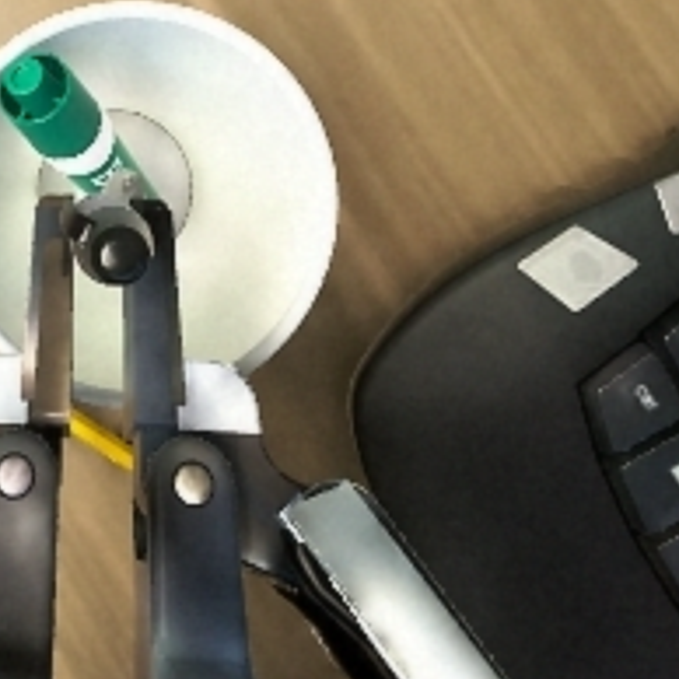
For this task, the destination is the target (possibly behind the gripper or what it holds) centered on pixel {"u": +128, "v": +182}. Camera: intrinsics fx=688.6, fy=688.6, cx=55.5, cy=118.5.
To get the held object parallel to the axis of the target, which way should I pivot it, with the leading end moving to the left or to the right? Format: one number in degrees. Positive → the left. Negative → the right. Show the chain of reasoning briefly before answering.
Leading end at [99, 225]
50 mm back along its center line: [119, 255]
If it were straight, that would be at [104, 260]
The difference has a component of 15.0 px to the right
At about 8.53 px/mm, that's 15.0 / 8.53 = 1.8 mm
Its back end leans asin(1.8 / 50) = 2° that way, so its leading end points to the left
=> -2
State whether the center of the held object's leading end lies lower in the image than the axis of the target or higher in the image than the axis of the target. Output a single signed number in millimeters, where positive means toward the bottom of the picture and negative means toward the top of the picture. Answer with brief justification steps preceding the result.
Leading end at [99, 225], target at [128, 182]
Gap along the axis ≈ 23.8 mm
Pushed straight on, it lands at [98, 216]
Its miss has a component of 34.7 px toward the bottom of the picture
Scale that way ≈ 4.48 px/mm
Offset = 34.7 / 4.48 = 7.7 mm
=> 7.7
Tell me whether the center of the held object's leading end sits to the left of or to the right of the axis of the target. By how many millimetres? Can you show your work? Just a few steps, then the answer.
Leading end at [99, 225], target at [128, 182]
Gap along the axis ≈ 23.8 mm
Pushed straight on, it lands at [98, 216]
Its miss has a component of 30.6 px to the left
Scale that way ≈ 4.47 px/mm
Offset = 30.6 / 4.47 = 6.8 mm
=> Left, 6.8 mm
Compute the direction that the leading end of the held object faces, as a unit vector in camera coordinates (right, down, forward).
[0.02, 0.08, 1.00]
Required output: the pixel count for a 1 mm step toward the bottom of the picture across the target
4.5
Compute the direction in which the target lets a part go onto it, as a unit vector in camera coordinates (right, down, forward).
[0.05, 0.07, 1.00]
